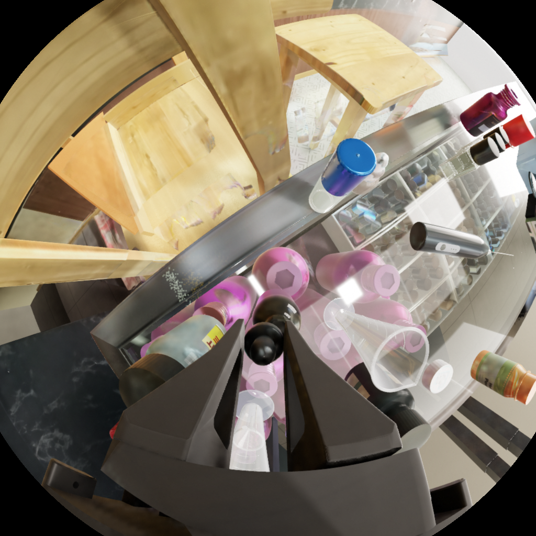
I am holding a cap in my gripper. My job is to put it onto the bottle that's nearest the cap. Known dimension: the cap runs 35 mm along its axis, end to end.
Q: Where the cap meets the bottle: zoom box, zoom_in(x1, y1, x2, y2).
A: zoom_in(200, 290, 310, 400)
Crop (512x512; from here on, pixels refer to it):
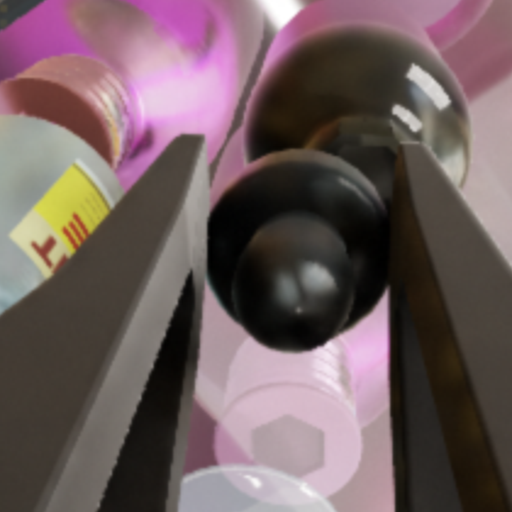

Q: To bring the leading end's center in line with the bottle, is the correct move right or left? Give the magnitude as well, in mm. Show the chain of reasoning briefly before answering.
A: Leading end at (300, 234), bottle at (363, 195)
Gap along the axis ≈ 4.0 mm
Pushed straight on, it lands at (301, 223)
Its miss has a component of 62.8 px left
Scale that way ≈ 7.86 px/mm
Offset = 62.8 / 7.86 = 8.0 mm
Answer: right, 8.0 mm

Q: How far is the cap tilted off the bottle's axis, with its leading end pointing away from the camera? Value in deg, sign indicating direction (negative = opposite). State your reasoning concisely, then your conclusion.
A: If it were straight, the cap would be seen about 20° from end-on
It's seen about 12° from end-on
Its rear end leans 20 - 12 = 8° toward the camera, so its leading end points away from the camera
Answer: 8

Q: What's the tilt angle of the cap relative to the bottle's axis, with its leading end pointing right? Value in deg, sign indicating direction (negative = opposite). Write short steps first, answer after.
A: Leading end at (300, 234)
30 mm back along its center line: (292, 296)
If it were straight, that would be at (291, 339)
The difference has a component of 2.1 px right
At about 10.49 px/mm, that's 2.1 / 10.49 = 0.2 mm
Its rear end leans asin(0.2 / 30) = 0° that way
Answer: 0

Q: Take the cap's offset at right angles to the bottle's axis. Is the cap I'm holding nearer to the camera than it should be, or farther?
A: It's farther than it should be.

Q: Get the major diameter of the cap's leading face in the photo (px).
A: 177 px

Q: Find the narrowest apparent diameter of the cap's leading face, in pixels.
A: 169 px

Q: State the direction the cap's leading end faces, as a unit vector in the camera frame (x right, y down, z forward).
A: [0.01, 0.13, 0.99]

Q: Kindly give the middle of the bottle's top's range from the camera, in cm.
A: 13.0 cm

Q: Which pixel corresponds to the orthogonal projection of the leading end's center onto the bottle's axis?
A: (364, 205)
